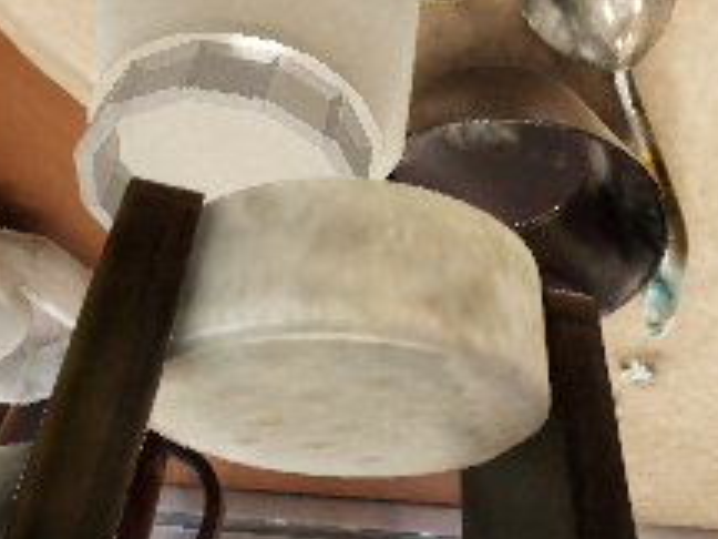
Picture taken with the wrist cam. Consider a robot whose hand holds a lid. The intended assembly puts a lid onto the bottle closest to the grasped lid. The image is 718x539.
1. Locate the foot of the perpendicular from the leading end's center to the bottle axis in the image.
(202, 265)
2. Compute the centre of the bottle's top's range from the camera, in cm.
9.1 cm
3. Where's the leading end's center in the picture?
(350, 277)
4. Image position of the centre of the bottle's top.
(221, 201)
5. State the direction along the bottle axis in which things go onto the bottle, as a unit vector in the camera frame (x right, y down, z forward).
[0.06, -0.66, 0.75]
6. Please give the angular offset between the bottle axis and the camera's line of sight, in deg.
49.6
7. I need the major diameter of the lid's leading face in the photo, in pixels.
375
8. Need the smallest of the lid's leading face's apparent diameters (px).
177
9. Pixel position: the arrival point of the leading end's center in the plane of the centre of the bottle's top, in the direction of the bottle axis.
(358, 212)
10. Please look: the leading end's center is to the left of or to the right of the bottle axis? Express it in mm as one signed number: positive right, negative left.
16.4
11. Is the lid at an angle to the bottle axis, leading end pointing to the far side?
no
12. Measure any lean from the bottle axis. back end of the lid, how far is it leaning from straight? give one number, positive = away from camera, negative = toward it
+8.8°
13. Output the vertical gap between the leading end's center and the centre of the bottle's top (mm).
9.6
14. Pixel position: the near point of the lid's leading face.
(393, 173)
